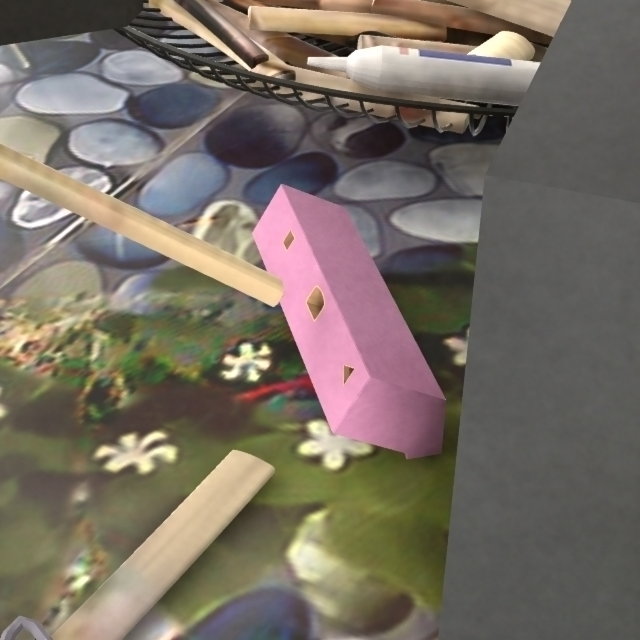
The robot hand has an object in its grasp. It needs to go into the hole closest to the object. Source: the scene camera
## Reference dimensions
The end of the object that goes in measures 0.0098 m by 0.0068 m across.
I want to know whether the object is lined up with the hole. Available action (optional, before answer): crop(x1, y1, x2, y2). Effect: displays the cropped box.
crop(150, 220, 340, 410)
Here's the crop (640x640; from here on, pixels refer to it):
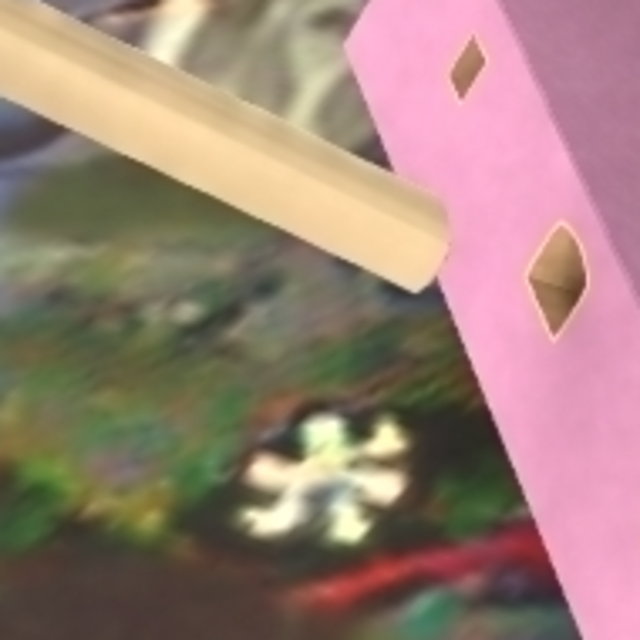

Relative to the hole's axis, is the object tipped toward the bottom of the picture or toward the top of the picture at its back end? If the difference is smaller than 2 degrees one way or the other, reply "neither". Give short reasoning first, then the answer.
Leading end at [434, 242]
30 mm back along its center line: [159, 113]
If it were straight, that would be at [152, 150]
The difference has a component of 37.9 px toward the top of the picture
At about 11.07 px/mm, that's 37.9 / 11.07 = 3.4 mm
Its back end leans asin(3.4 / 30) = 7° that way, so its leading end points toward the bottom of the picture
Answer: up

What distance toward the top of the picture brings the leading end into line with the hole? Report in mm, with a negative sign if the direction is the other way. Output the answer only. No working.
0.6

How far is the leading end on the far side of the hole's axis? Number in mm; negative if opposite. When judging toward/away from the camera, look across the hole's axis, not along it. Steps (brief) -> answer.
Leading end at [434, 242], hole at [559, 276]
Gap along the axis ≈ 12.6 mm
Pushed straight in, it lands at [546, 279]
Its miss has a component of 10.7 px to the far side
Scale that way ≈ 5.04 px/mm
Offset = 10.7 / 5.04 = 2.1 mm
Answer: 2.1

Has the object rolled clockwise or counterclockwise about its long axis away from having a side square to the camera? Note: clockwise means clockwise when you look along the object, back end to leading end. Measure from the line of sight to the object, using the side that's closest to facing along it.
clockwise

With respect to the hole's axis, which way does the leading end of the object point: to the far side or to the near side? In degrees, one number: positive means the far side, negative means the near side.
-3

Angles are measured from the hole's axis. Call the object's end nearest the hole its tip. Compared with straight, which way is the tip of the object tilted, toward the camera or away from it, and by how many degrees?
Toward the camera, 3°

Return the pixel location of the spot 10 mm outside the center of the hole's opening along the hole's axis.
[469, 247]

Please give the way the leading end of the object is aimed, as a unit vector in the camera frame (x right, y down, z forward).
[0.81, 0.38, 0.44]

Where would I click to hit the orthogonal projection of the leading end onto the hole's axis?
[446, 239]

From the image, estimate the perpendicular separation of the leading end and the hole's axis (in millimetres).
2.2 mm
